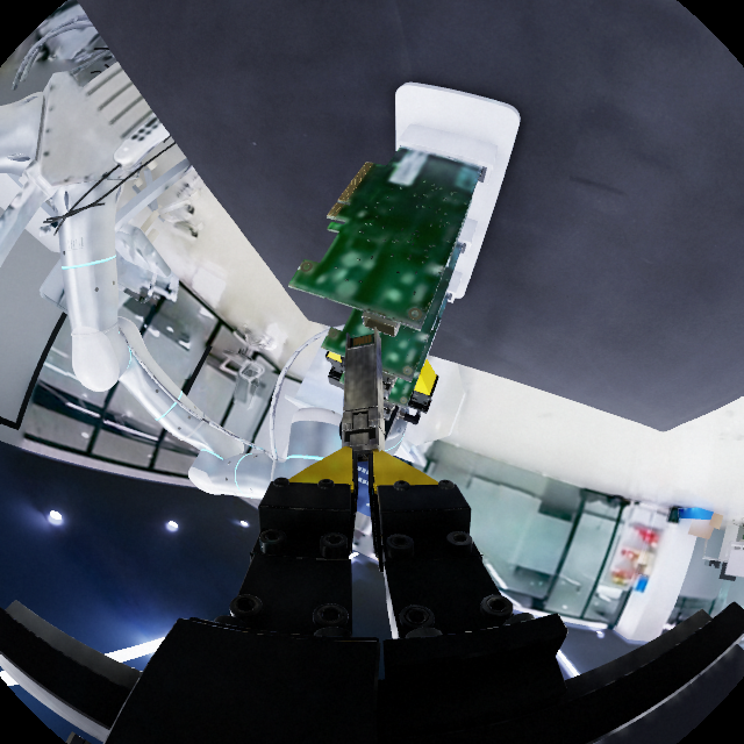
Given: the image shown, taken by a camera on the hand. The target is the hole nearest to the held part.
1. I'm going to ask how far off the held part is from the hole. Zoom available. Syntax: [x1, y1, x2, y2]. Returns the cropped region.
[260, 270, 440, 450]
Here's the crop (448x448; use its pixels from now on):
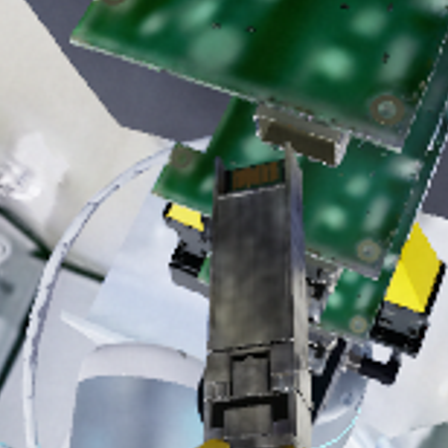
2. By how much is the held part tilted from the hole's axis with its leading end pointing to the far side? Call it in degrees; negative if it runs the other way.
24
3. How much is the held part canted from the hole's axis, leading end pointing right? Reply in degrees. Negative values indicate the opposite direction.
-19
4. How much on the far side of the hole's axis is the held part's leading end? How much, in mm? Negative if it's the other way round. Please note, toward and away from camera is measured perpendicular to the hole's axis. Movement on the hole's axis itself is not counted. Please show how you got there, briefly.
Leading end at [258, 161], hole at [296, 141]
Gap along the axis ≈ 4.3 mm
Pushed straight in, it lands at [268, 140]
Its miss has a component of 11.9 px to the far side
Scale that way ≈ 2.18 px/mm
Offset = 11.9 / 2.18 = 5.5 mm
Answer: 5.5
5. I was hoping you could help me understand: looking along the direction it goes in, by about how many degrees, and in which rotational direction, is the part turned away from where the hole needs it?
15° counterclockwise
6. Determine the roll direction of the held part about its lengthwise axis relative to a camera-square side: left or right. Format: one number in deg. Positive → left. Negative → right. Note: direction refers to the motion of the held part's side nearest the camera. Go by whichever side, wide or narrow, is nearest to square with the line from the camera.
17
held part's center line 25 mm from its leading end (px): [258, 277]
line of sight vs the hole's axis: 67°
